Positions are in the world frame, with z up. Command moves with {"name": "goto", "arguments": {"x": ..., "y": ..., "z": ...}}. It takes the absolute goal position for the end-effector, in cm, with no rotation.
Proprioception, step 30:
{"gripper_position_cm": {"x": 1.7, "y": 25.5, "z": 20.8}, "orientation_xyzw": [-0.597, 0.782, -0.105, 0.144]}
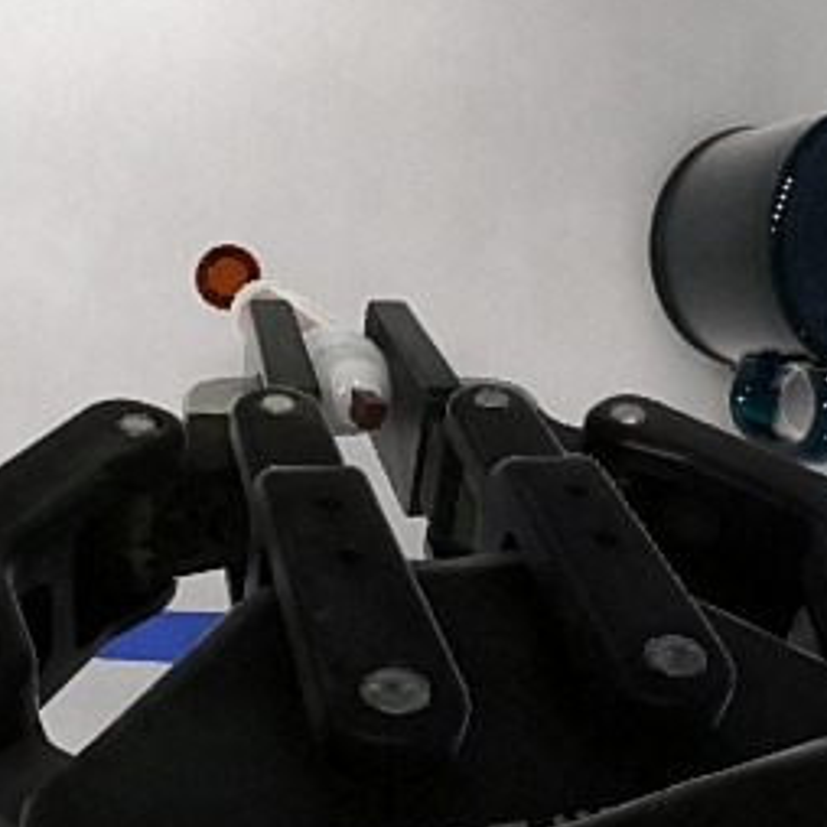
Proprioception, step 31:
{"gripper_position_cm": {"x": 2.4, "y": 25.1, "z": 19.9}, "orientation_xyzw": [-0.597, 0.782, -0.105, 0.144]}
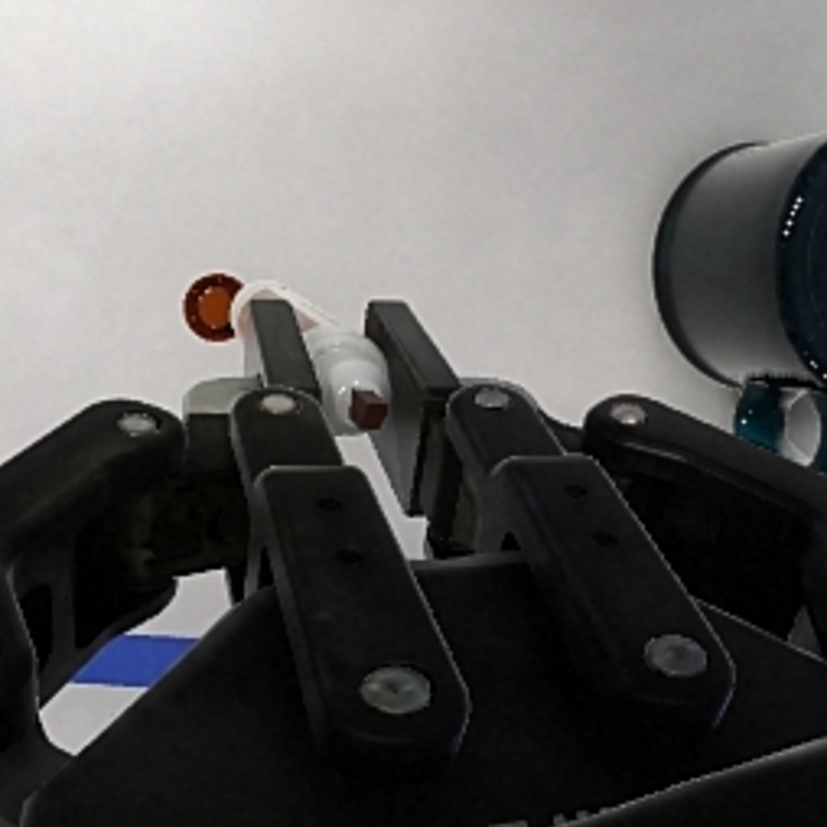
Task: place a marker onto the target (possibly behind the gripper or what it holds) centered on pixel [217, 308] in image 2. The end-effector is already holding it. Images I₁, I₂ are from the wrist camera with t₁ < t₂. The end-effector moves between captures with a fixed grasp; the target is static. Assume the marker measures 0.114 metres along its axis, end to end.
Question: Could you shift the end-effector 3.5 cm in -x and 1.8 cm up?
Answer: {"name": "goto", "arguments": {"x": -1.1, "y": 25.1, "z": 21.7}}
